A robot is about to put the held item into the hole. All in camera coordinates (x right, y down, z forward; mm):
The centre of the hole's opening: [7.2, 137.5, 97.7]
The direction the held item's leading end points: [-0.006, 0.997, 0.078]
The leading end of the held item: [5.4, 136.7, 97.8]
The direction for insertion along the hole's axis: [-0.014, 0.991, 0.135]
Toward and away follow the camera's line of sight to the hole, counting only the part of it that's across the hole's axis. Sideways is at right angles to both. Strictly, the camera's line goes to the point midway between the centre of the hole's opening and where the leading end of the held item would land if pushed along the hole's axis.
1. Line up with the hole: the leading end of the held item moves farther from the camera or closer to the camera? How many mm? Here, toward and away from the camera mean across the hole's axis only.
0 mm
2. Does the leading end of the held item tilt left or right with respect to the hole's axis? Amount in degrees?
Right, 1°
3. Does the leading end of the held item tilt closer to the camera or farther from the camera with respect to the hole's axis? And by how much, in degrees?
Closer, 3°
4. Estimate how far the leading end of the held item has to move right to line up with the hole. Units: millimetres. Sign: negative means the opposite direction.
2
